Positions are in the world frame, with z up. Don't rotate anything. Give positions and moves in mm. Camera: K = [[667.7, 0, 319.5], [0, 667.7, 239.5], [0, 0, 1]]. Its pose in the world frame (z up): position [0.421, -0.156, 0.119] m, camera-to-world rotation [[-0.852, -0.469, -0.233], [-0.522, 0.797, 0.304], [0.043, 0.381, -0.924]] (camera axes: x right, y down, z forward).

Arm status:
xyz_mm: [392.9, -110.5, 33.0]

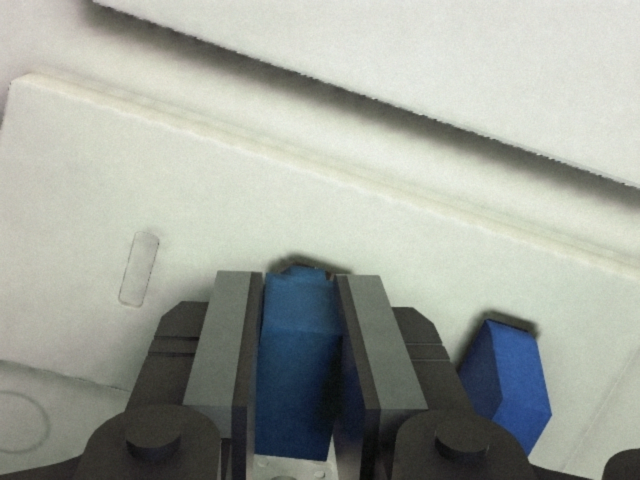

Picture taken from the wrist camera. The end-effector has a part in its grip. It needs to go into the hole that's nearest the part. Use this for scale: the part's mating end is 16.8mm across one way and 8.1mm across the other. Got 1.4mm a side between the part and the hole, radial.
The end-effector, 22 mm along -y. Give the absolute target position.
[392.9, -132.5, 33.0]
